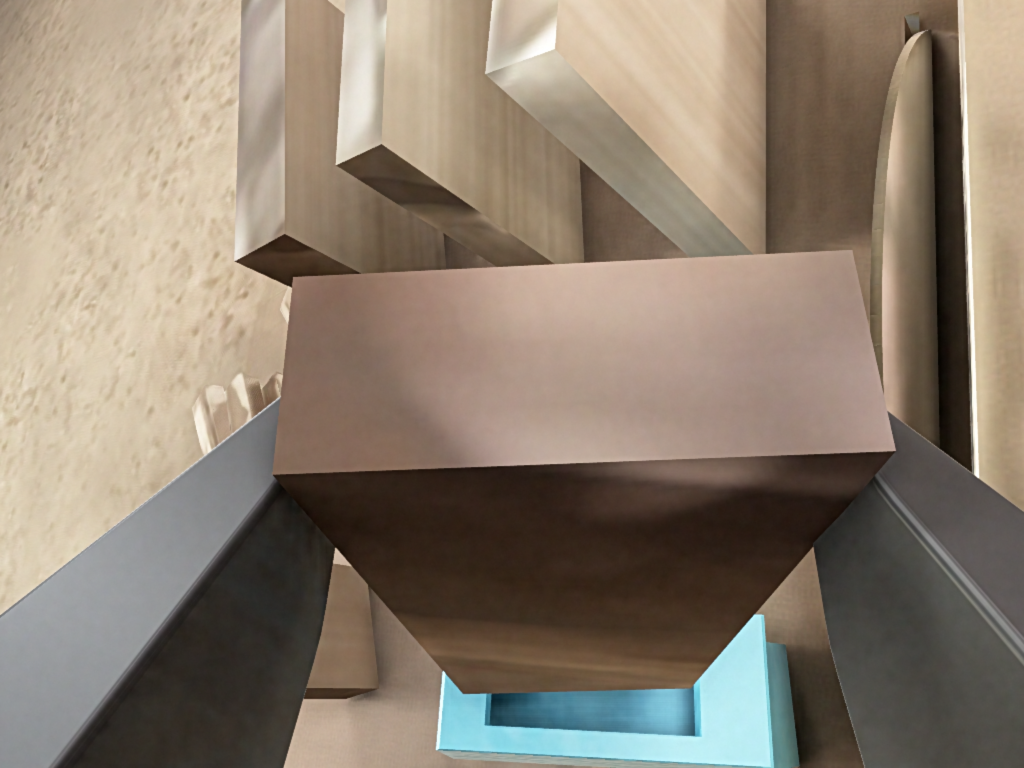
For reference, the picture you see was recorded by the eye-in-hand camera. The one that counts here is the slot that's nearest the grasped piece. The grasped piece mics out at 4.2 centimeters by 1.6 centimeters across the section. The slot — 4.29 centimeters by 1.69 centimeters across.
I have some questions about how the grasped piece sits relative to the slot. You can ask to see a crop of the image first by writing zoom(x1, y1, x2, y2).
zoom(360, 158, 970, 768)
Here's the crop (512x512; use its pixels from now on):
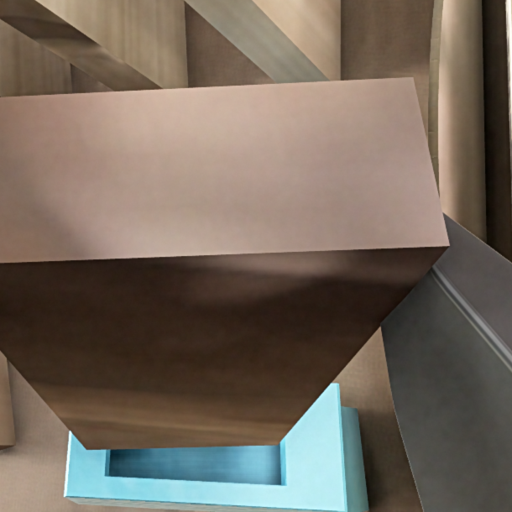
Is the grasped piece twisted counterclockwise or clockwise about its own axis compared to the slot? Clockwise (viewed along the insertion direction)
counterclockwise
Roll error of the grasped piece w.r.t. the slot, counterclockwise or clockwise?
counterclockwise
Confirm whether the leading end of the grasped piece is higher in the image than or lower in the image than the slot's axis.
higher
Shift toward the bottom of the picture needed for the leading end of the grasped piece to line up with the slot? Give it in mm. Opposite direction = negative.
+5.1
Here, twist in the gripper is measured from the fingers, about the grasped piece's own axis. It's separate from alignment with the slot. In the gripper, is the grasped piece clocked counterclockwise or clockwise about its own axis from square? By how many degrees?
counterclockwise, 3 deg
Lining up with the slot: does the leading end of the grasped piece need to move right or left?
right
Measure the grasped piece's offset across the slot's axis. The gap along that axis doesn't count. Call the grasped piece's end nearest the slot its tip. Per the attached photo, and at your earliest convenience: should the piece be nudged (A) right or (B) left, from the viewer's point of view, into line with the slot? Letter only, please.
A
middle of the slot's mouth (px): [195, 443]
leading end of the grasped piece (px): [179, 410]
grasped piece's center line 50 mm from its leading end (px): [179, 357]
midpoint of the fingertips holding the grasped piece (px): [163, 239]
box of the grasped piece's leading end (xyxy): [86, 371, 277, 450]
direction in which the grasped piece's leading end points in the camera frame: [0.06, 0.44, 0.90]
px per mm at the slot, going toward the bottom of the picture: 4.3
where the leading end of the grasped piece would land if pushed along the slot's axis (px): [180, 422]
